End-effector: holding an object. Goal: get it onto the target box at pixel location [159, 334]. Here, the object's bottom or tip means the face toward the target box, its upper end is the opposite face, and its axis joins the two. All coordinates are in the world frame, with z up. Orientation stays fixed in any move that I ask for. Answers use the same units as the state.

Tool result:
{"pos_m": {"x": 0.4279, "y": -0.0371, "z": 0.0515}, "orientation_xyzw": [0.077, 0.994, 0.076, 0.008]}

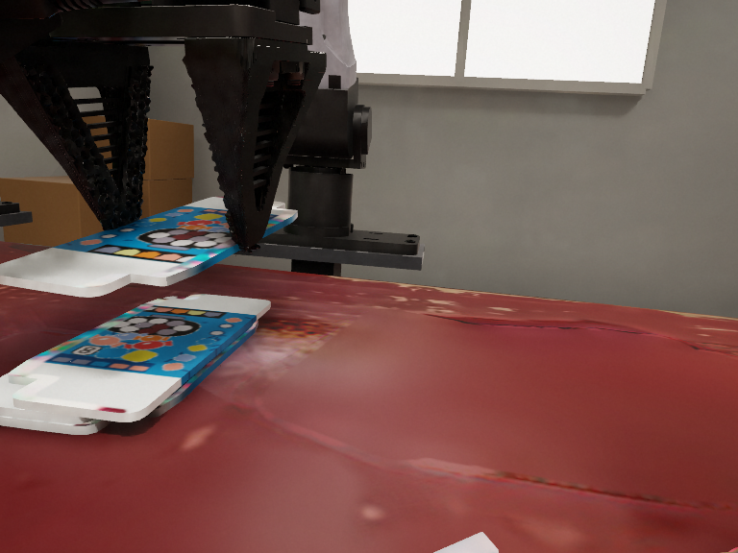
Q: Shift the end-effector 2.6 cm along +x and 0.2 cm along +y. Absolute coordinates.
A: {"x": 0.4539, "y": -0.0351, "z": 0.0515}
